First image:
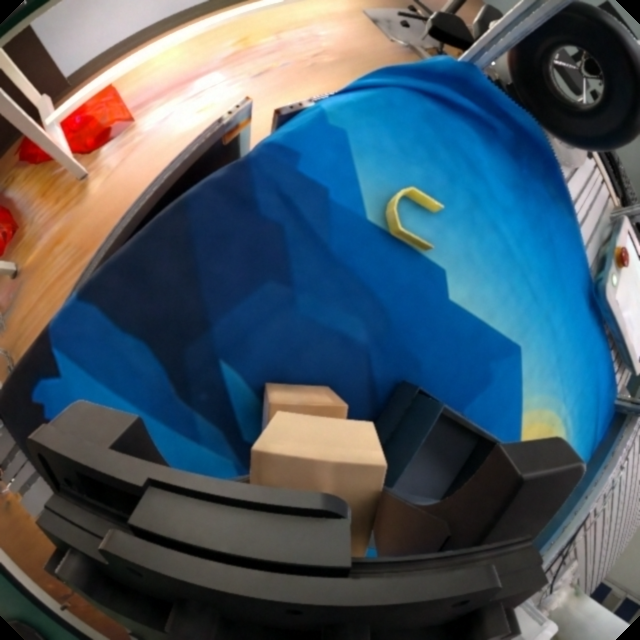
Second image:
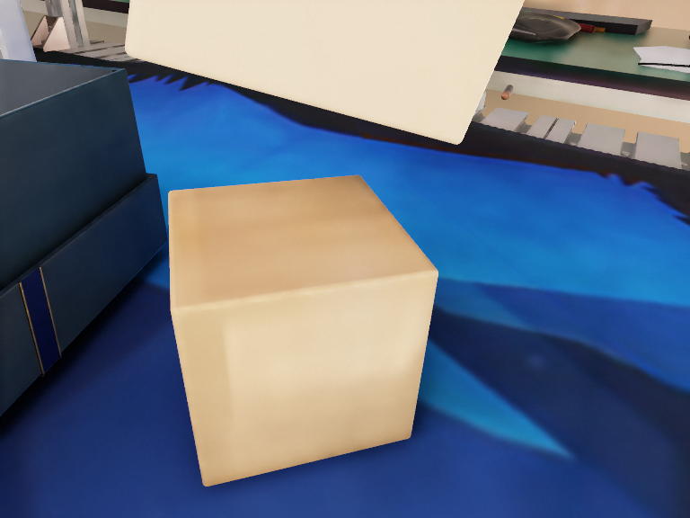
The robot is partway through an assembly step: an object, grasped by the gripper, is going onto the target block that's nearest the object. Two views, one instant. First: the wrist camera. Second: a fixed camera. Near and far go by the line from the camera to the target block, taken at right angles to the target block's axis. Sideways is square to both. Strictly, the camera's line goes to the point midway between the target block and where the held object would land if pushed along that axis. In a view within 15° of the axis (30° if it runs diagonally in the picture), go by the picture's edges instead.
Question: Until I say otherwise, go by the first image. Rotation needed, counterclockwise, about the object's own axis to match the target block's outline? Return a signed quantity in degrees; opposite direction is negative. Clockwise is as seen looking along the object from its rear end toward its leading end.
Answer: 1
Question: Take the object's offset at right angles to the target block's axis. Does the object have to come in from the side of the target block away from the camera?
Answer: No
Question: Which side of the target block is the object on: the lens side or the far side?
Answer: the lens side
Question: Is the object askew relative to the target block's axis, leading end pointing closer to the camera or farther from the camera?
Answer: Farther
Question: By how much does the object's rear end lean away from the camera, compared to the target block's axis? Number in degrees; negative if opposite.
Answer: -9
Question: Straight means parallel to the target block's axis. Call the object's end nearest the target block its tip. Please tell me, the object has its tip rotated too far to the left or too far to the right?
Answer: Too far to the right.
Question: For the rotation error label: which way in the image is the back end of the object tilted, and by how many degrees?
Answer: Left, 14°
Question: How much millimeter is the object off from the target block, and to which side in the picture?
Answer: 2 mm to the right
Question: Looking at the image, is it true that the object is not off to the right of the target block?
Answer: No
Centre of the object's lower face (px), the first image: (319, 460)
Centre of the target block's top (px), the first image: (306, 440)
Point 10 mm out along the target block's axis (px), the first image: (308, 445)
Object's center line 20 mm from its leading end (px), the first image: (317, 474)
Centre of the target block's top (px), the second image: (288, 225)
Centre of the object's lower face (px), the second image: (283, 68)
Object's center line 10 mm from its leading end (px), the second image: (296, 18)
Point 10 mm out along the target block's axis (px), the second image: (287, 190)
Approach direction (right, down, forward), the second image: [-0.04, 0.84, 0.54]
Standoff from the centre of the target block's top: 40 mm
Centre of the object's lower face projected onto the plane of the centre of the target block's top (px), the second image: (287, 232)
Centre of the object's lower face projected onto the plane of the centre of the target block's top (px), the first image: (307, 435)
